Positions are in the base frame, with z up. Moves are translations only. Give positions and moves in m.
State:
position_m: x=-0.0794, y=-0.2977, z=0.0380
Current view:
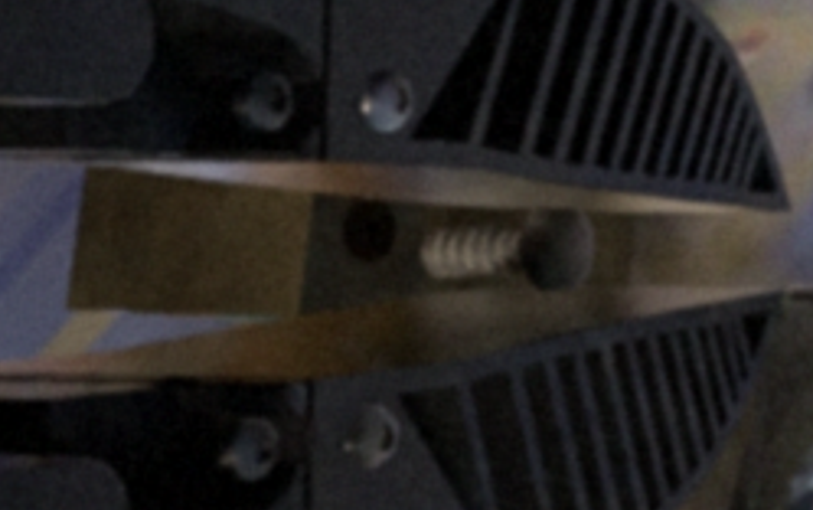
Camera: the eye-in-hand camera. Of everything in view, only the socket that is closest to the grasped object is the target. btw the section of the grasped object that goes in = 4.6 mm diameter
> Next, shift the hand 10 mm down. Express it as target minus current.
x=0.0000, y=0.0000, z=-0.0100
